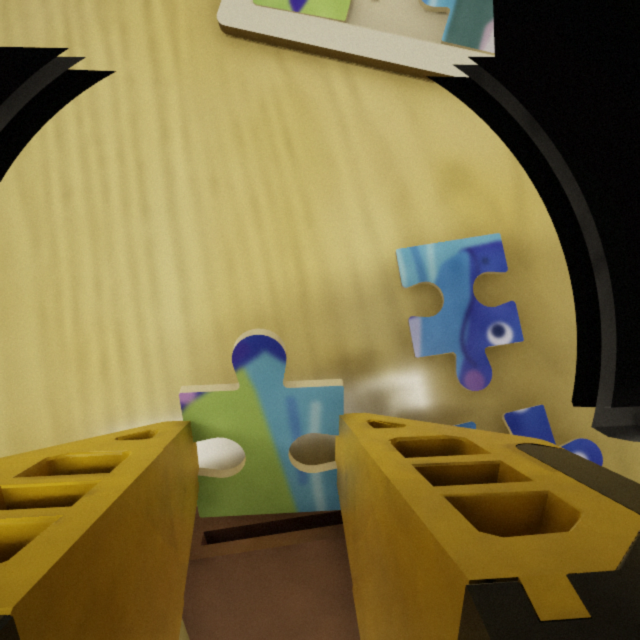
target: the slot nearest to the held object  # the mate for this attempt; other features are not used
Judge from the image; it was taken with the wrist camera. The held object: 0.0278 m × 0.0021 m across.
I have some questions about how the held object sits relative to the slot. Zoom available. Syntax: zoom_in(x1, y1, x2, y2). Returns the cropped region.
zoom_in(110, 210, 500, 600)
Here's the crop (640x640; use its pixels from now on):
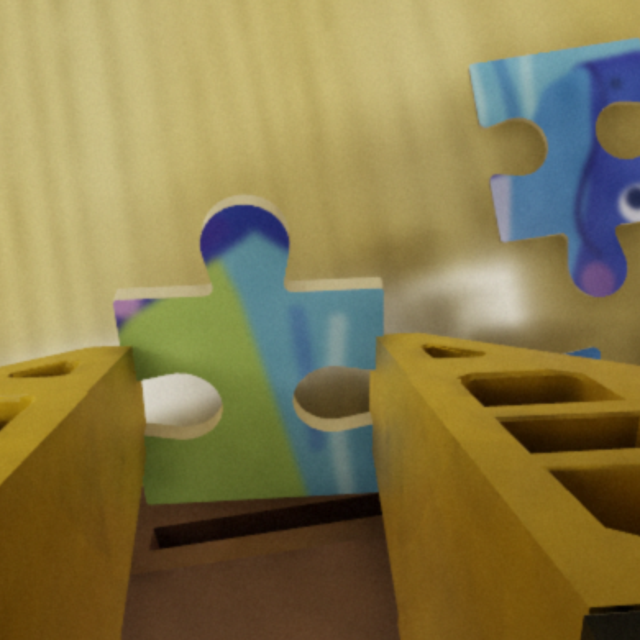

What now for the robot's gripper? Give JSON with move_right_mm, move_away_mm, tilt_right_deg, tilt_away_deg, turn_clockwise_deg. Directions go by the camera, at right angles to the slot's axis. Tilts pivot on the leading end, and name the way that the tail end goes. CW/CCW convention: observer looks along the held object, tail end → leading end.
{"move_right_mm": -0.3, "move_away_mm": 0.5, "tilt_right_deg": -6, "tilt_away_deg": 6, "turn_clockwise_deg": 0}

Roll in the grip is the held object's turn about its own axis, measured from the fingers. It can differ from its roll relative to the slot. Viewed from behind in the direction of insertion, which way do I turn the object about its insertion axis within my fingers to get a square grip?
Anticlockwise

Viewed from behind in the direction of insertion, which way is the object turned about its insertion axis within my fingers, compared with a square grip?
Clockwise

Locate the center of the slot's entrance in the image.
(270, 520)

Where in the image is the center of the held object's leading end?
(265, 491)

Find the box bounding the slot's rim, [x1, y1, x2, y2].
[148, 491, 391, 551]

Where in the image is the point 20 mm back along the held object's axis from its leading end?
(254, 358)

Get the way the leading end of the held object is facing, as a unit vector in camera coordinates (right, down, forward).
[0.02, 0.88, 0.47]

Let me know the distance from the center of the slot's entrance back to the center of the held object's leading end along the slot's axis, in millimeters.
5.0 mm

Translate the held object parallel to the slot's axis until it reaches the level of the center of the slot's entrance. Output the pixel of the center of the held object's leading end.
(273, 523)
